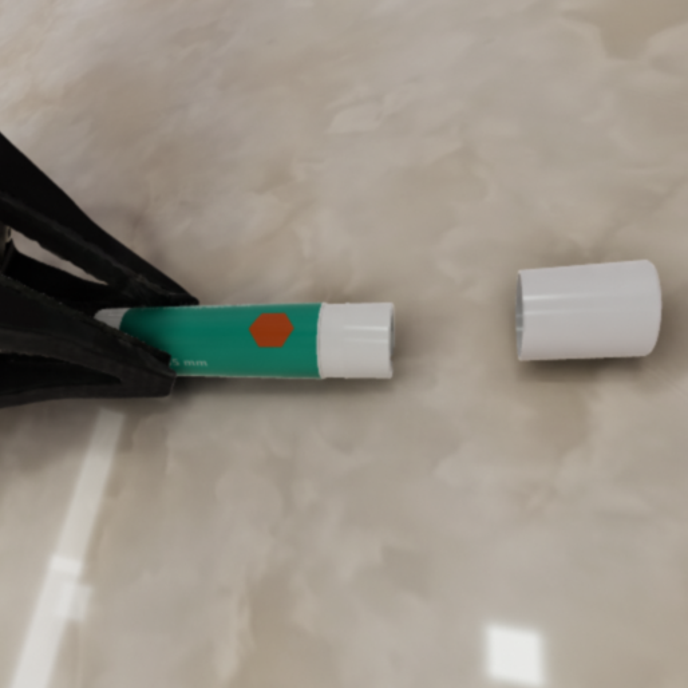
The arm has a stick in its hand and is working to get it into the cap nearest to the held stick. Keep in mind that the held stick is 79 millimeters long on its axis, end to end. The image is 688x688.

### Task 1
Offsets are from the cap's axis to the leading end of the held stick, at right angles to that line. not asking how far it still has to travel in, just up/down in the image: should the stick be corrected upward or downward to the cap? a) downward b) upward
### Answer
b

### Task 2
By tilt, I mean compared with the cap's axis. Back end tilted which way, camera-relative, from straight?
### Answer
Toward the camera.

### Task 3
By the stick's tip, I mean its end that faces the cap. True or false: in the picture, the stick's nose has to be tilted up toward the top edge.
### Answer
True

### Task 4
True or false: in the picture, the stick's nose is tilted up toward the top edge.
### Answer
False
